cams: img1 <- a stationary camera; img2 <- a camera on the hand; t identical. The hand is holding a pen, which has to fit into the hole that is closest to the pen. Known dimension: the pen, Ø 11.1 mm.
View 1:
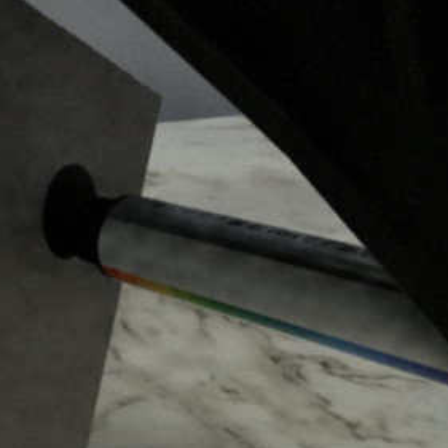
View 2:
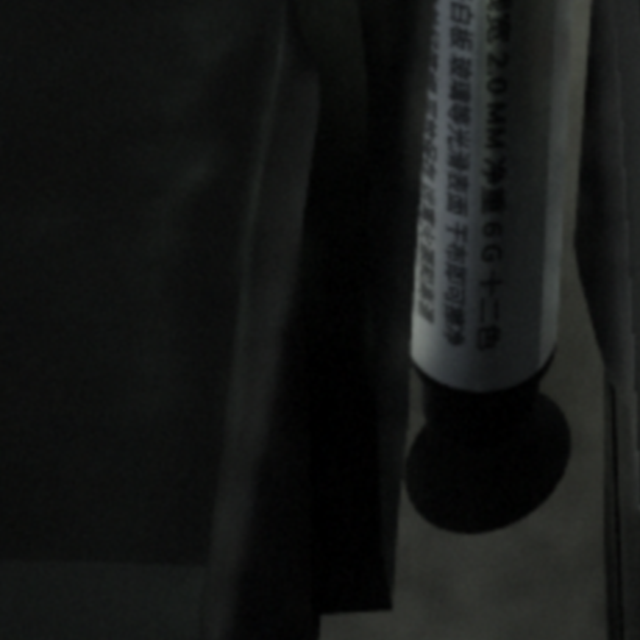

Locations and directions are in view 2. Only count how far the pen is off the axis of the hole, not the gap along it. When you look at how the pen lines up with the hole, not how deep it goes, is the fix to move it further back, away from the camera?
No
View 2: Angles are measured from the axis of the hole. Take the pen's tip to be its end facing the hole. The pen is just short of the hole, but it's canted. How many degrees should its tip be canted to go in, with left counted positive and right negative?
-16°
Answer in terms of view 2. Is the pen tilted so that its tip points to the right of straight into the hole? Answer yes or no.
no
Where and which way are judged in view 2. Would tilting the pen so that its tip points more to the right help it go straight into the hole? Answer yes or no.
yes
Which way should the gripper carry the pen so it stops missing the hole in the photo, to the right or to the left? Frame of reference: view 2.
It should carry it to the left.
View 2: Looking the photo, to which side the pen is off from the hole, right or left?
Right
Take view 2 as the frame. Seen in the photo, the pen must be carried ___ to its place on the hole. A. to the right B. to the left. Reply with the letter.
B
